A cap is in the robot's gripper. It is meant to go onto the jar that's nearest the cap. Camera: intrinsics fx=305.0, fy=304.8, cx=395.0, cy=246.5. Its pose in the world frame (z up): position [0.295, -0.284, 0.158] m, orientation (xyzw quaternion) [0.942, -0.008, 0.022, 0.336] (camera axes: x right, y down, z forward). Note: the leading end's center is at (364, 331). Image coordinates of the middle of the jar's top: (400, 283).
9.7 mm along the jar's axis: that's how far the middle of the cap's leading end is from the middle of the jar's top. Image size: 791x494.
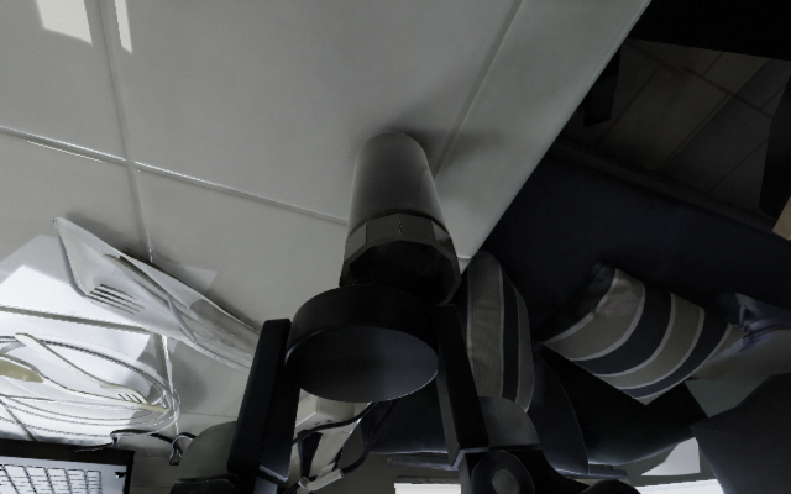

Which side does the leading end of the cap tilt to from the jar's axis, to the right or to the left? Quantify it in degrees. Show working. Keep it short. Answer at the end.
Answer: Leading end at (364, 331)
10 mm back along its center line: (364, 360)
If it were straight, that would be at (363, 360)
The difference has a component of 0.5 px to the right
At about 3.4 px/mm, that's 0.5 / 3.4 = 0.1 mm
Its tail end leans asin(0.1 / 10) = 1° that way, so its leading end points to the left
So: 1° left

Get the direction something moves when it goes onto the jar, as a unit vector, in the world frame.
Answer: [0.00, 0.00, -1.00]

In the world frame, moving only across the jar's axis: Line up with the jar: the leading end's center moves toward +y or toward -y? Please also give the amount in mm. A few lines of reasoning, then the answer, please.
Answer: Move to the right ≈ 11.8 mm, along [1.00, -0.01, 0.00]
Move further from the camera ≈ -11.6 mm, along [-0.01, -1.00, 0.00]
y: 11.8 × -0.01 + -11.6 × -1.0 = 11.5 mm
So: 11.5 mm +y

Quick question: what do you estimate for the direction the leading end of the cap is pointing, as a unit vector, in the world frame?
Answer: [-0.01, 0.03, -1.00]

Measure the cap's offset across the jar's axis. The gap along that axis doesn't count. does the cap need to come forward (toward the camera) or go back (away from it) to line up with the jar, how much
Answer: forward, 11.6 mm

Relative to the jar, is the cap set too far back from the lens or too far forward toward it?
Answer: Too far back from the lens, 11.6 mm.

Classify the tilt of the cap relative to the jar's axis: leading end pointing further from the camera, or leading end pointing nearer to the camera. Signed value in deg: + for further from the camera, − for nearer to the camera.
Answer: -1
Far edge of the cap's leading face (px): (368, 367)
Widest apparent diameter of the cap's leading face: 143 px
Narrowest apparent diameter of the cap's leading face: 84 px
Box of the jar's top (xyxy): [339, 234, 461, 321]
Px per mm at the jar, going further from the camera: 2.2
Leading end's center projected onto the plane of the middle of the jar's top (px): (365, 307)
